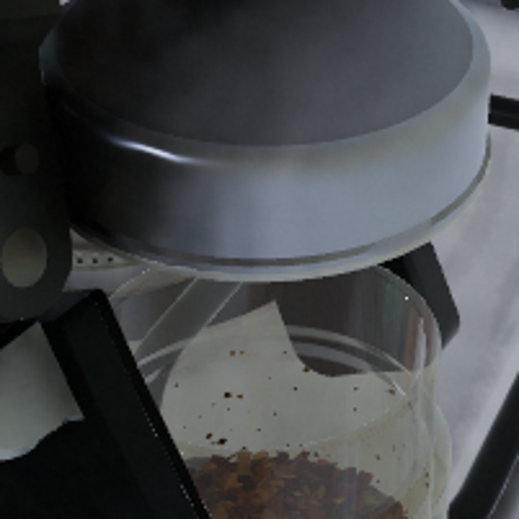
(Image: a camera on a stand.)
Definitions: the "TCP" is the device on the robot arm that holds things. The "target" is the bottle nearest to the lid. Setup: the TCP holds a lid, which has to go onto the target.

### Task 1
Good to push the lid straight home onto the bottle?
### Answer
Yes. It's lined up and straight, so slide it straight on.

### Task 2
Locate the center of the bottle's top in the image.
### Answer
(265, 341)

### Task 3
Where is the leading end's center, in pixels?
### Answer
(270, 152)

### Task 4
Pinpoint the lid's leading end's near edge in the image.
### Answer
(267, 286)

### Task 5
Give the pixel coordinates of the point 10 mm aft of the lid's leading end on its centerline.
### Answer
(270, 70)

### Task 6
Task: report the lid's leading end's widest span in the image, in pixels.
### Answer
455

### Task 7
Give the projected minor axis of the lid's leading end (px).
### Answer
242

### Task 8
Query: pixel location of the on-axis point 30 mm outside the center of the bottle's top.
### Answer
(269, 109)

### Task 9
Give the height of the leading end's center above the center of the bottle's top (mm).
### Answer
25

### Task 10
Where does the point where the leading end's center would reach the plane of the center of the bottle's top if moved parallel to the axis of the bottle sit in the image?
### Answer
(266, 341)
